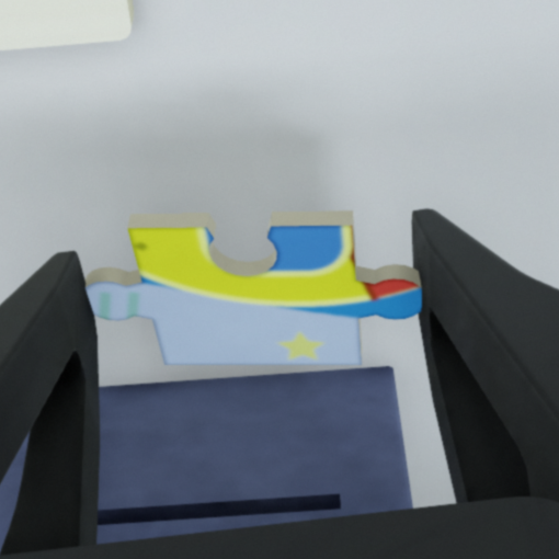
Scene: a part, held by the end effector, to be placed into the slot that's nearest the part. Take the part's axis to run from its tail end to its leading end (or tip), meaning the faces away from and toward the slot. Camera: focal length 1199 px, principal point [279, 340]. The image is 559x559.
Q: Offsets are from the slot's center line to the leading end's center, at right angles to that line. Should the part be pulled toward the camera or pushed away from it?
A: pushed

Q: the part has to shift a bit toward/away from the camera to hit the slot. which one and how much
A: away, 2.2 mm

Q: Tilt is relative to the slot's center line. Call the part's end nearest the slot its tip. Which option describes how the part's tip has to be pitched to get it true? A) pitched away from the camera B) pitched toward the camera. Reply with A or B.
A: B

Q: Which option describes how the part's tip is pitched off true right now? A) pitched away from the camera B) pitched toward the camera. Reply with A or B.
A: A

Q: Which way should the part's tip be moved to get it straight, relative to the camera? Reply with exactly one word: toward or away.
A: toward

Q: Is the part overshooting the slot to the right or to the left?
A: right

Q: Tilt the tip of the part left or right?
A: Left

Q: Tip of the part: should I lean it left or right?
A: Left.

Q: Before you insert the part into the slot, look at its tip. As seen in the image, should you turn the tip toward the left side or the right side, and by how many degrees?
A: The left side, 3 degrees

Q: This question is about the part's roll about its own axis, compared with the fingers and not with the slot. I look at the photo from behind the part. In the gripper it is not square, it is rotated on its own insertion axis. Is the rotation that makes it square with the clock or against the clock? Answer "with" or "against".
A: against

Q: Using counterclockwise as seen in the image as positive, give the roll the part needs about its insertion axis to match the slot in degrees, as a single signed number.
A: 6

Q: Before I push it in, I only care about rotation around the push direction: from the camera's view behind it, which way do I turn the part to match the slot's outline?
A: Counterclockwise

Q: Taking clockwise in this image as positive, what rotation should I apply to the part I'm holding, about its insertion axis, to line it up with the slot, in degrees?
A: -6°
